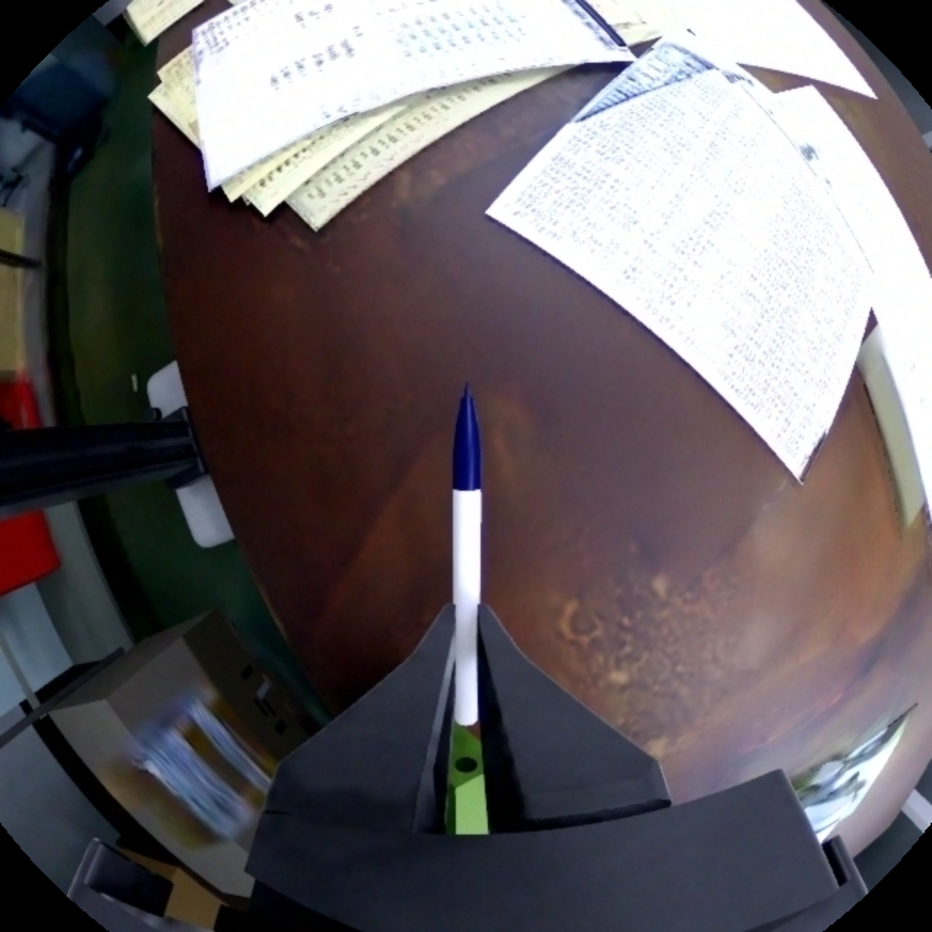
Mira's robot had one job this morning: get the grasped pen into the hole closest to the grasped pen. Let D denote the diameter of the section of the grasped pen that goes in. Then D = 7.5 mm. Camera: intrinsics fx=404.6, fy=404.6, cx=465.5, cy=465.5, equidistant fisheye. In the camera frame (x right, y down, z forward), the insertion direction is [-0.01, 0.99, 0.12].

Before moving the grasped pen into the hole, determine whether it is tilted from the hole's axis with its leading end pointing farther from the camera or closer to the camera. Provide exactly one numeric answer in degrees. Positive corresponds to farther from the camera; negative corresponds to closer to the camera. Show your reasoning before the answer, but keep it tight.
If it were straight, the grasped pen would be seen about 48° from end-on
It's seen about 47° from end-on
Its back end leans 48 - 47 = 1° closer to the camera, so its leading end points farther from the camera
So: 1
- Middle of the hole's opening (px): (465, 764)
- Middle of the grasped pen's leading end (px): (466, 718)
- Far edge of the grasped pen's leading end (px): (466, 711)
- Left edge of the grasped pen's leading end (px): (454, 718)
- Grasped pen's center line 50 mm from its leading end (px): (466, 589)
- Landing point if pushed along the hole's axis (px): (465, 767)
